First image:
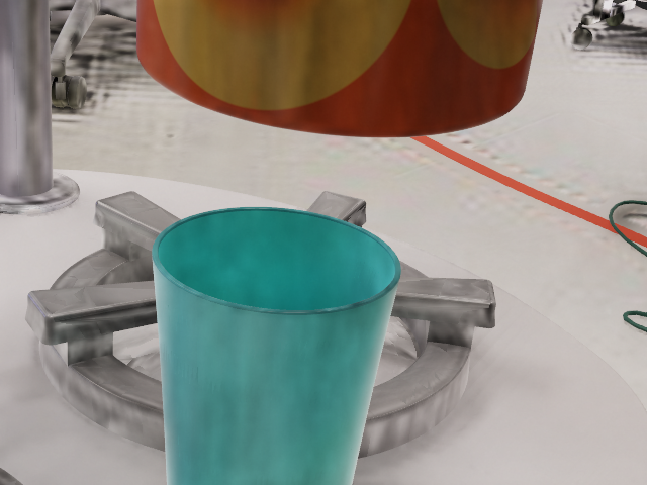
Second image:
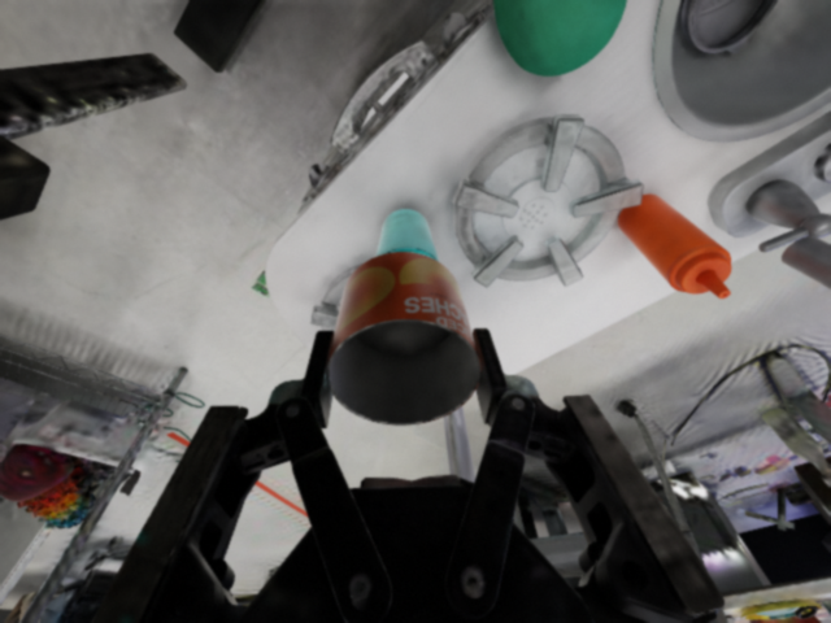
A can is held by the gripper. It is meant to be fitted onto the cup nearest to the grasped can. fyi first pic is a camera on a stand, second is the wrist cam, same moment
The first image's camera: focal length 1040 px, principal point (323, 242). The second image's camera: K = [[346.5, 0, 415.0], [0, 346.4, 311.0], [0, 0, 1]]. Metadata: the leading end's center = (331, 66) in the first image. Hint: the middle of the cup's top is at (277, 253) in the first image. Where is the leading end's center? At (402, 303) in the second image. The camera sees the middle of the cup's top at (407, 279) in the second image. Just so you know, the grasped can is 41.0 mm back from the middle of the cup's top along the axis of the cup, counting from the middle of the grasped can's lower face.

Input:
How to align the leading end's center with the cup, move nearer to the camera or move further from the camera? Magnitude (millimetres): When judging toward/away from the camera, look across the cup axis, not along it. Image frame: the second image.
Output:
further, 13 mm
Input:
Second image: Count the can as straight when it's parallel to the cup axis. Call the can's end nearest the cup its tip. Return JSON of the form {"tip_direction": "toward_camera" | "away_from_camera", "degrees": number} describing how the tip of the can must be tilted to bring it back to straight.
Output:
{"tip_direction": "toward_camera", "degrees": 3.8}
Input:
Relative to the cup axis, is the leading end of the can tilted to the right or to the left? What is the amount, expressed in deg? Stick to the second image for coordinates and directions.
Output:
left, 0.8°
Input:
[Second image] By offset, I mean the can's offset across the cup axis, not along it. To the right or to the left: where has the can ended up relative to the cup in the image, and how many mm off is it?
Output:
To the left, 3 mm
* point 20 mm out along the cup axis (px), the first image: (285, 156)
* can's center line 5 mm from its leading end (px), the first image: (334, 37)
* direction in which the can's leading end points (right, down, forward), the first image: [-0.10, 0.88, 0.47]
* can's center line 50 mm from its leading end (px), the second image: (404, 370)
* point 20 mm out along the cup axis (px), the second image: (407, 298)
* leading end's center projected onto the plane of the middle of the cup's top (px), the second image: (401, 263)
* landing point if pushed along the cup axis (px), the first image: (310, 282)
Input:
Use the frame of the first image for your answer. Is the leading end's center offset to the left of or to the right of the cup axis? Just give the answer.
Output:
right
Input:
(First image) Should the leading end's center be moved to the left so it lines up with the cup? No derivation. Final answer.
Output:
yes
